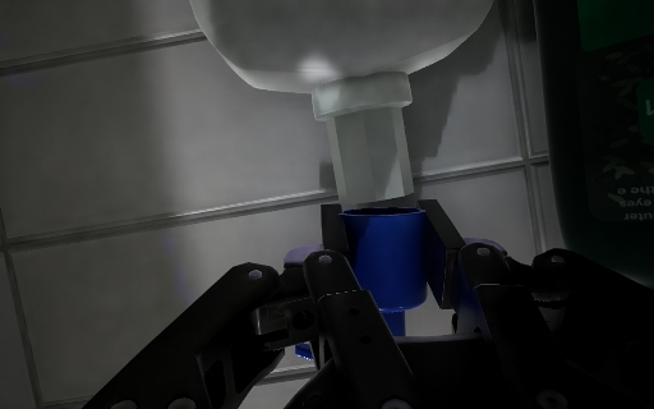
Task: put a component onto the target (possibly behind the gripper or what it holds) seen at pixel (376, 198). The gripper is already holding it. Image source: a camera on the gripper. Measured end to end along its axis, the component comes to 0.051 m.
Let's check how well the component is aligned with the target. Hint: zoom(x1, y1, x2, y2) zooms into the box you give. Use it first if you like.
zoom(300, 170, 490, 360)
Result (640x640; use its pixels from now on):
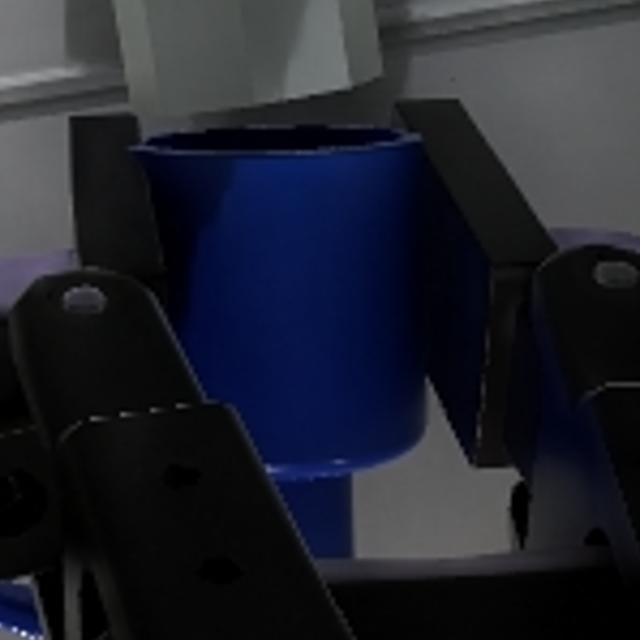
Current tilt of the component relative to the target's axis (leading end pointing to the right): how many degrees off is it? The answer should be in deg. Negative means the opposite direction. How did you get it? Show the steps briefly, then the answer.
Leading end at (272, 138)
30 mm back along its center line: (281, 428)
If it were straight, that would be at (318, 425)
The difference has a component of 36.4 px to the left
At about 9.79 px/mm, that's 36.4 / 9.79 = 3.7 mm
Its rear end leans asin(3.7 / 30) = 7° that way, so its leading end points to the right
So: +7
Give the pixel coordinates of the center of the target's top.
(257, 95)
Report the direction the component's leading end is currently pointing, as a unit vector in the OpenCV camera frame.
[-0.04, -1.00, -0.08]
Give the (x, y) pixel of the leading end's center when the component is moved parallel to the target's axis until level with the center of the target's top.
(265, 91)
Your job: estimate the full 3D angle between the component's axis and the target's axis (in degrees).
7°
